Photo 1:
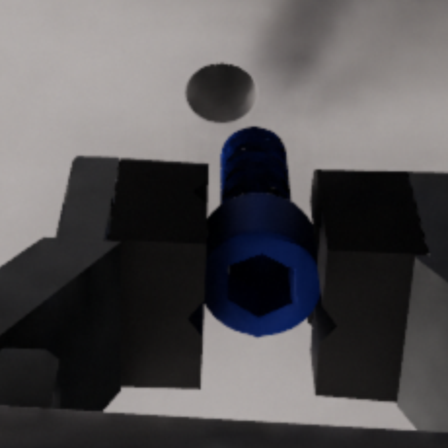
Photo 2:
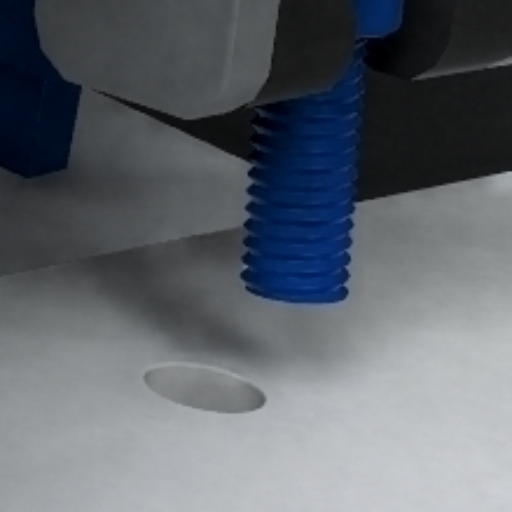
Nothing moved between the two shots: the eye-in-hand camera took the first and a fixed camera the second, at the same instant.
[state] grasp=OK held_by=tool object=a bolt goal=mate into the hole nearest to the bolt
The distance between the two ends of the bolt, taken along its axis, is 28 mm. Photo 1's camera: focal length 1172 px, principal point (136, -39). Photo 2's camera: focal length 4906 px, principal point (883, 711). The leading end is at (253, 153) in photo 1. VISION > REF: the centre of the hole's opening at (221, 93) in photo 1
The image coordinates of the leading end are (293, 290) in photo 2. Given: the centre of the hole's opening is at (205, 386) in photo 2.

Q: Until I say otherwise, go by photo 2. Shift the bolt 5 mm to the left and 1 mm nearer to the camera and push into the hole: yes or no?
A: No. Swing the bolt's back end 7 degrees to the right and 5 degrees nearer to the camera, pivoting on its leading end. Then make that move, and slide it straight in.
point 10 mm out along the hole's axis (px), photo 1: (221, 139)
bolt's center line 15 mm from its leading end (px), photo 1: (256, 217)
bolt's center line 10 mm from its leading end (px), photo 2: (303, 158)
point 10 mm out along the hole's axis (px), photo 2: (230, 261)
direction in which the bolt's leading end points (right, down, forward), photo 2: [-0.11, 0.94, 0.31]
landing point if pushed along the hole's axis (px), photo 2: (272, 393)
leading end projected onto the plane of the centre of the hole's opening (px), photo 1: (252, 115)
